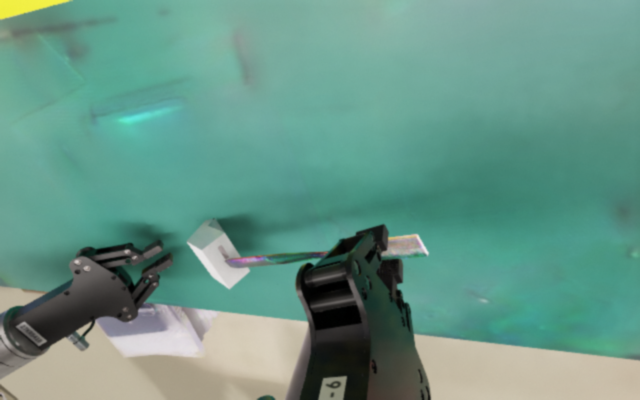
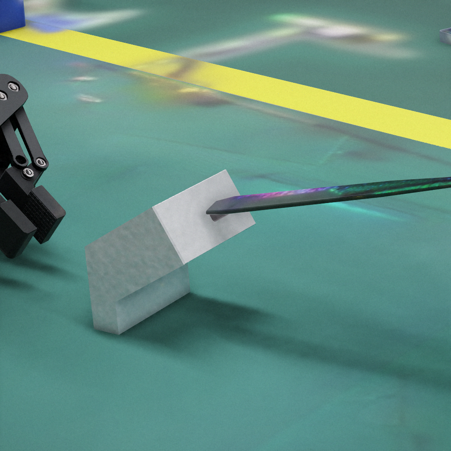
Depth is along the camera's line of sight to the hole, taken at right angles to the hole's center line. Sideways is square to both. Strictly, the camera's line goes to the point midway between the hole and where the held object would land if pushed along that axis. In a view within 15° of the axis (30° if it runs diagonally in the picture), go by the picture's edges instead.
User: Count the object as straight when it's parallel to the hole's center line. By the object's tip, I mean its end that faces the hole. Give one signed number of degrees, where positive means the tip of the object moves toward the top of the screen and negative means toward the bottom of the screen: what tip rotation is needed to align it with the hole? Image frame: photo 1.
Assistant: 19
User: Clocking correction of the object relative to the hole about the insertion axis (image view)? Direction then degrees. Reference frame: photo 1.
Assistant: CW 10 deg
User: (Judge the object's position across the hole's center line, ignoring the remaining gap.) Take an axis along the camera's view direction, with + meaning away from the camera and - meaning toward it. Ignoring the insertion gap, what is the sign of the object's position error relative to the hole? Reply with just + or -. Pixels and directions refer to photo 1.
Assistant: +
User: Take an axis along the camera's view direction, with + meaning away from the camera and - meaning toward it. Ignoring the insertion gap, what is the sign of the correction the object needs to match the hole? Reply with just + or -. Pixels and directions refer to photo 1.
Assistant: -
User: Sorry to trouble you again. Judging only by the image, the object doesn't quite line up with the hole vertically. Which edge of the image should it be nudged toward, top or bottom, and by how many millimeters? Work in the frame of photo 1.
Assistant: Top, 7 mm
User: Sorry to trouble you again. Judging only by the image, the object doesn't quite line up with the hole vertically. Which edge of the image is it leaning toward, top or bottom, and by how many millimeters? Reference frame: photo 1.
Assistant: Bottom, 7 mm
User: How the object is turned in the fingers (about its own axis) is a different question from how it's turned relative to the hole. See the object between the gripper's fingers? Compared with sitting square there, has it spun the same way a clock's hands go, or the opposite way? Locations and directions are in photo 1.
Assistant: It has spun the opposite way to a clock's hands, by 10°.
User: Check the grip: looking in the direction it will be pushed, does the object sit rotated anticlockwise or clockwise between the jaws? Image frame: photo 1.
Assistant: It sits rotated anticlockwise between the jaws.
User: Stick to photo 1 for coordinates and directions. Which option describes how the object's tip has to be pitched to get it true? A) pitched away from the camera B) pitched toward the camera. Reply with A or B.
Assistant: A
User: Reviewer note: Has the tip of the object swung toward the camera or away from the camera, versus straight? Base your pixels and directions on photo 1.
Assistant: The tip has swung 3° toward the camera.
